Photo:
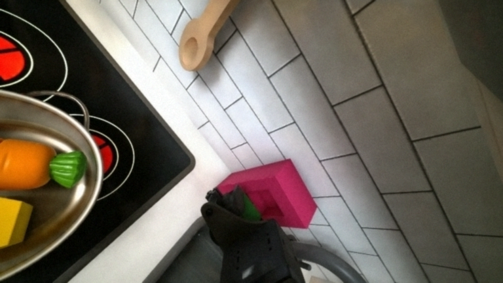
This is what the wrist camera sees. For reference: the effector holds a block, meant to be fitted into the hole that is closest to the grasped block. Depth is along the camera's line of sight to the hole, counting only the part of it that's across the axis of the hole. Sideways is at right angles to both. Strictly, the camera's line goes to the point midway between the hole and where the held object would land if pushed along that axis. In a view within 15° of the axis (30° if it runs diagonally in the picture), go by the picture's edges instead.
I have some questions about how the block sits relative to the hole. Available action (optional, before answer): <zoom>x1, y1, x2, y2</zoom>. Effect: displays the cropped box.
<zoom>210, 160, 320, 270</zoom>
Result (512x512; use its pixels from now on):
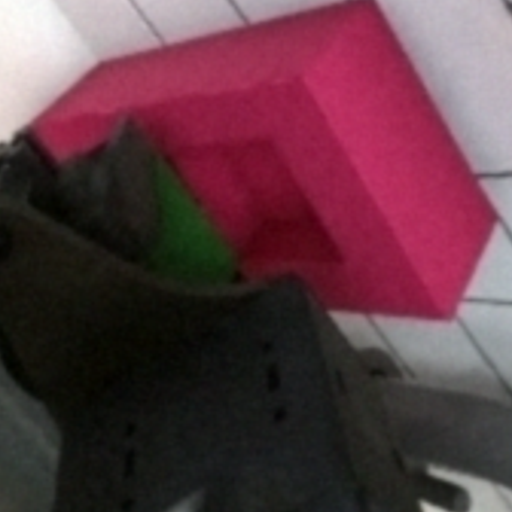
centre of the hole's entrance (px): [251, 202]
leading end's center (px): [137, 220]
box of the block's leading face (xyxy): [41, 144, 240, 287]
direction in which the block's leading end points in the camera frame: [0.34, -0.44, 0.83]
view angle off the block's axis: 52 degrees
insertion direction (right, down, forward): [0.57, -0.45, 0.69]
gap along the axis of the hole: 22.8 mm
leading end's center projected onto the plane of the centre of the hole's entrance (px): [191, 160]
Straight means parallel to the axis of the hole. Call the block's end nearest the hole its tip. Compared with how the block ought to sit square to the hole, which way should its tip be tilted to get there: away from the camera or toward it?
Toward it
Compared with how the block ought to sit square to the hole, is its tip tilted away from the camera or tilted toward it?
Away from the camera
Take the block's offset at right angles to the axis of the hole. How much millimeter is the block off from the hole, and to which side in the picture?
18.6 mm to the left
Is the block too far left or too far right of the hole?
left
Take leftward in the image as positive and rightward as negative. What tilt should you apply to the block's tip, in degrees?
-12°
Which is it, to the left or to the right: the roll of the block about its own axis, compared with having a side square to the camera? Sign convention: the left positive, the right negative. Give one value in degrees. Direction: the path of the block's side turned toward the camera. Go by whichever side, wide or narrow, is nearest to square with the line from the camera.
-32
